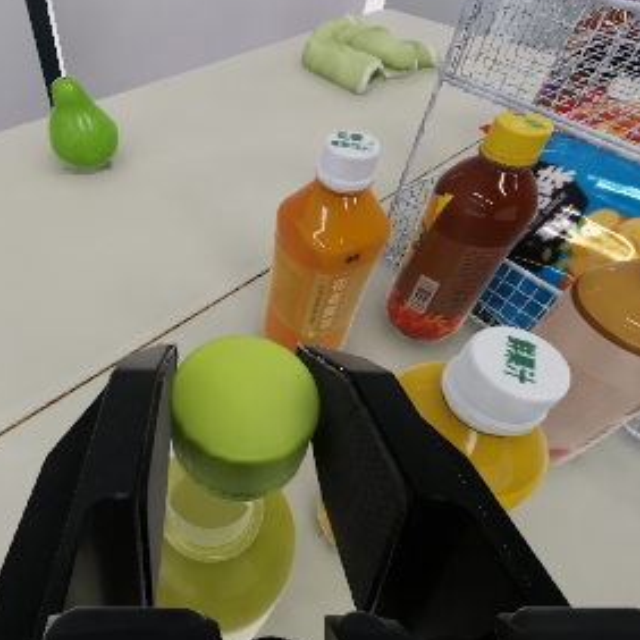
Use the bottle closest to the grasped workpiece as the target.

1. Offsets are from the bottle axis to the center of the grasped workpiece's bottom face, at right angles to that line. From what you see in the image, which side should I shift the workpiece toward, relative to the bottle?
The left
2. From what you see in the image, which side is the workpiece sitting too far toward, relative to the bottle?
The right
